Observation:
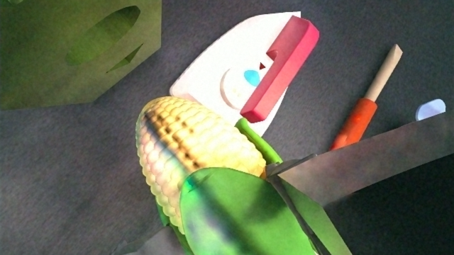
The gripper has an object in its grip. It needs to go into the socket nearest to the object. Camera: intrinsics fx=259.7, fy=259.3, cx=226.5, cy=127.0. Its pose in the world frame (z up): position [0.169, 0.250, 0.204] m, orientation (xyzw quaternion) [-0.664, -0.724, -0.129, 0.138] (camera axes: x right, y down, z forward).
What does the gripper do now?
Tilt the object's rear end 3 degrees right and 10 degrees farther from the camera, pivoting on its leading end. Move the object 3.7 mm right and 2.0 mm farther from the camera. Then push it straight in.
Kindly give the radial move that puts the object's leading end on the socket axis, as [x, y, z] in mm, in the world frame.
[-2.8, 2.7, -1.4]
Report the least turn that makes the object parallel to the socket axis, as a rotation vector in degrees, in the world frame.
[-7, 7, 4]
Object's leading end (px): (149, 102)
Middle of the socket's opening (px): (104, 37)
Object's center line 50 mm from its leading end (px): (238, 212)
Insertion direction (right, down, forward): [-0.62, -0.74, -0.25]
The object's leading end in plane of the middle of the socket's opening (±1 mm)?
No
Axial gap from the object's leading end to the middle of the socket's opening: 25.3 mm
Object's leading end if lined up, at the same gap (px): (157, 96)
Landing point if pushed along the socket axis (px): (94, 42)
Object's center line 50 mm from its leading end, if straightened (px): (236, 200)
